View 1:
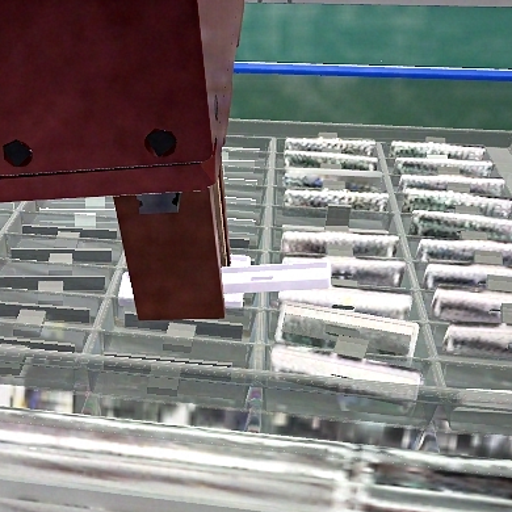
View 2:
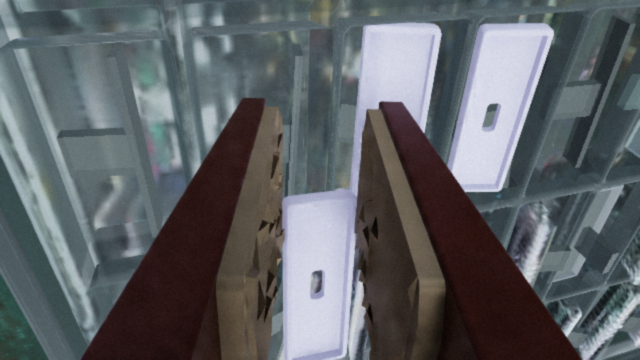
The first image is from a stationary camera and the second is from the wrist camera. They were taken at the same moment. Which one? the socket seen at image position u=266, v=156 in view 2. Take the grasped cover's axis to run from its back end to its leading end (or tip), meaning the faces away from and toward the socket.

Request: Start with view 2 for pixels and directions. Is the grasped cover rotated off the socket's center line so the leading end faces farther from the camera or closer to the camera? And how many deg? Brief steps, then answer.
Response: Leading end at (315, 279)
10 mm back along its center line: (332, 318)
If it were straight, that would be at (332, 325)
The difference has a component of 5.7 px closer to the camera
At about 3.53 px/mm, that's 5.7 / 3.53 = 1.6 mm
Its back end leans asin(1.6 / 10) = 9° that way, so its leading end points farther from the camera
=> farther, 9°
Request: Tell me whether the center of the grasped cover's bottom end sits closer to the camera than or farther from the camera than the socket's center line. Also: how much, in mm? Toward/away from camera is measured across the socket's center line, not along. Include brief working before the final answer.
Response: View 2: leading end at (315, 279), socket at (266, 156)
View 1: leading end at (261, 283), socket at (180, 319)
Let g be the gap along the axis, d the offset away from view 2's camera, and s the offset to the right in view 2
s ≈ 0.2 mm
In view 2 it looks 23.5 mm out along the axis: 0.57 g + 0.82 d = 23.5
In view 1 it looks 10.9 mm out along the axis: 0.91 g + 0.08 d + 0.41 s = 10.9
Solving: g = 10.0 mm, d = 21.7 mm
=> farther, 21.7 mm
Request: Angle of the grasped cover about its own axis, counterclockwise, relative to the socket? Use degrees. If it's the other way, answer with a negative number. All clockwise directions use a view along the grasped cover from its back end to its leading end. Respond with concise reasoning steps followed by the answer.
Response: Across its leading end, its midline runs from (282, 284) to (346, 274)
Matched to the socket, that would run from (282, 285) to (346, 272)
So it's rolled about 3° clockwise
=> -3
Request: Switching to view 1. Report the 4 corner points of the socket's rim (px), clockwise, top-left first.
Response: (111, 298), (257, 309), (254, 342), (100, 329)
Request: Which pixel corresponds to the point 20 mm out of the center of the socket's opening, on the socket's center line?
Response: (184, 251)
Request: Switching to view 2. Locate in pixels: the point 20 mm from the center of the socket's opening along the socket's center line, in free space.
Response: (298, 238)
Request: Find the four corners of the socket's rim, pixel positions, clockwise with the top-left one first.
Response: (182, 38), (333, 27), (323, 236), (214, 256)
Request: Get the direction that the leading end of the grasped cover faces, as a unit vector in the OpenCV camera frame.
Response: [-0.28, -0.44, 0.85]
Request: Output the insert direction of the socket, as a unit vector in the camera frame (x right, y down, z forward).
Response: [-0.30, -0.58, 0.76]
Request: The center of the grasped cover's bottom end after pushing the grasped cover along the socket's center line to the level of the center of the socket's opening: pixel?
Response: (300, 241)
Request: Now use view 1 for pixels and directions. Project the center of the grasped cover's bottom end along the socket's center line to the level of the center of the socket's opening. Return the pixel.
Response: (258, 316)
